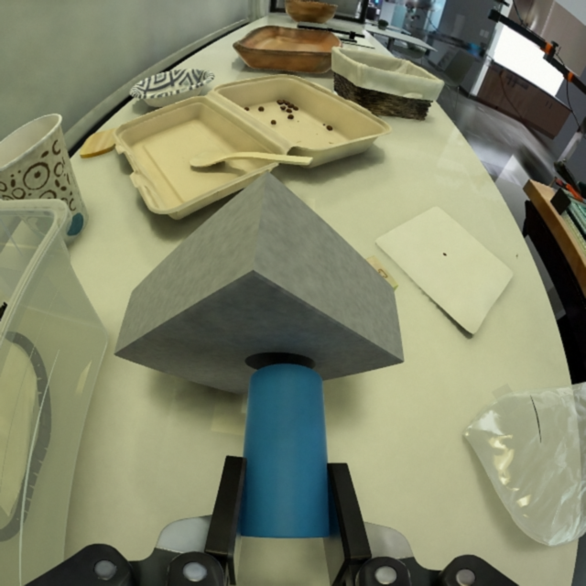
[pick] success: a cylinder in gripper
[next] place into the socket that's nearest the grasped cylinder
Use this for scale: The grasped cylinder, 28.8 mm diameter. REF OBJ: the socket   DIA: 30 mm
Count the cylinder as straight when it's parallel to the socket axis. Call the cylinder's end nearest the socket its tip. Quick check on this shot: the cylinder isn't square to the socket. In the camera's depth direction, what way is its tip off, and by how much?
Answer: Away from the camera, 16°
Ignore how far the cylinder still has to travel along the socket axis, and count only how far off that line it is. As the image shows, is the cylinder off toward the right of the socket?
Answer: Yes
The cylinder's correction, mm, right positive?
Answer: -3 mm
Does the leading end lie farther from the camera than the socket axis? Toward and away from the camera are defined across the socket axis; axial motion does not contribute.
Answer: No
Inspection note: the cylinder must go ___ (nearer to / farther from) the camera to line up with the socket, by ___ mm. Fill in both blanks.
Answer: Farther from, 6 mm
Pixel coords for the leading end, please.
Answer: [286, 383]
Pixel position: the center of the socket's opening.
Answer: [280, 364]
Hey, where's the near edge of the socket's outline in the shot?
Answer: [280, 352]
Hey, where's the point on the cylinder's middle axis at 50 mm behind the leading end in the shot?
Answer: [284, 511]
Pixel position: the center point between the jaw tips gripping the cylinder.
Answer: [285, 479]
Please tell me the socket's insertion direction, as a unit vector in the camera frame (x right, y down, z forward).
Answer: [0.03, -0.85, 0.52]
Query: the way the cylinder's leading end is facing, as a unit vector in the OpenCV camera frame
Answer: [0.00, -0.67, 0.74]
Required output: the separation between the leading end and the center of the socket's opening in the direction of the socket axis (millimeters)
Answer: 10 mm
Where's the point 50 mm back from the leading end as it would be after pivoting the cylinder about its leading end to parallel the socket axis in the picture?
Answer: [281, 509]
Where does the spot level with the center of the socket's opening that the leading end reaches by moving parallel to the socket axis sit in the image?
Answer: [286, 360]
